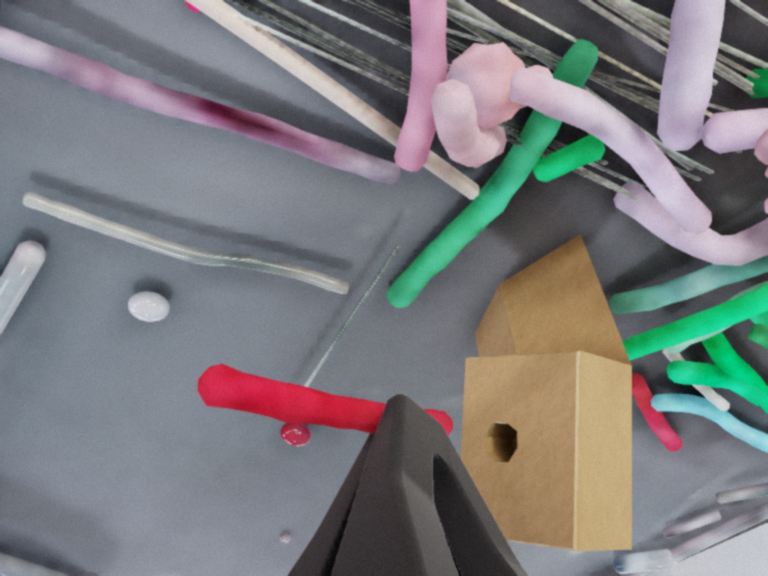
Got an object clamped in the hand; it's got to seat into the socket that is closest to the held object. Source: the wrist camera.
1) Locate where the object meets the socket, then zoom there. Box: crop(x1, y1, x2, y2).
crop(400, 380, 540, 520)
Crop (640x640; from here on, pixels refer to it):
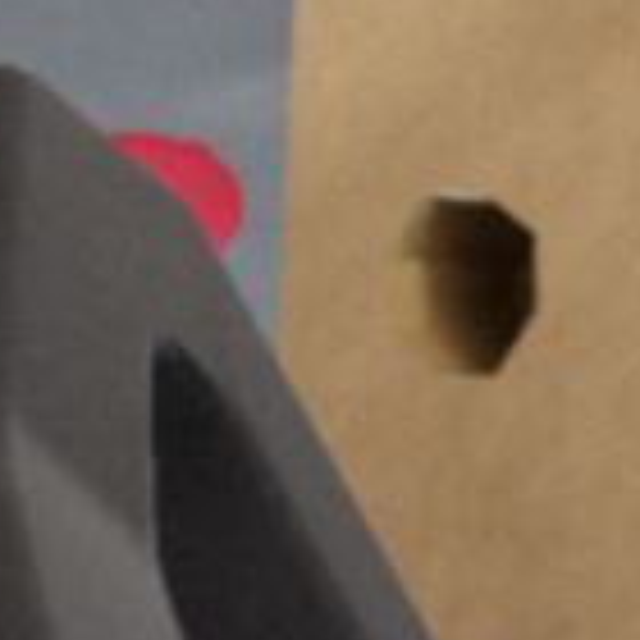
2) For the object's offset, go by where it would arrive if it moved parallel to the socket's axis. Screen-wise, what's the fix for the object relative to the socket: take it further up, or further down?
Take it further down on the screen.
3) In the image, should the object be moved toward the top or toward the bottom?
Bottom
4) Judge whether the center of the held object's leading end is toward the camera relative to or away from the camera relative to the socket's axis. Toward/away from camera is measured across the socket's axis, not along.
Away
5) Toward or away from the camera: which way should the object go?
Toward the camera
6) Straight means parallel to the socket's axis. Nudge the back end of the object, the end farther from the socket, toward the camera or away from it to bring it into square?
Away from it
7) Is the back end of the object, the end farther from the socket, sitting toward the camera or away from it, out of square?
Toward the camera
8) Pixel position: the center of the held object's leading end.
[209, 207]
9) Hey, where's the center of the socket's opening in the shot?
[461, 282]
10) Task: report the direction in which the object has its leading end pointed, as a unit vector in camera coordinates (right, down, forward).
[0.57, 0.23, 0.79]
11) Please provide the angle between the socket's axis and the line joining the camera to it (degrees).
37
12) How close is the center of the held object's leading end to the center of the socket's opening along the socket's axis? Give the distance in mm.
10.7 mm
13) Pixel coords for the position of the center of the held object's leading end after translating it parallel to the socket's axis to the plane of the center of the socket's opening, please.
[348, 226]
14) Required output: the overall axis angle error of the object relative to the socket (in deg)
10
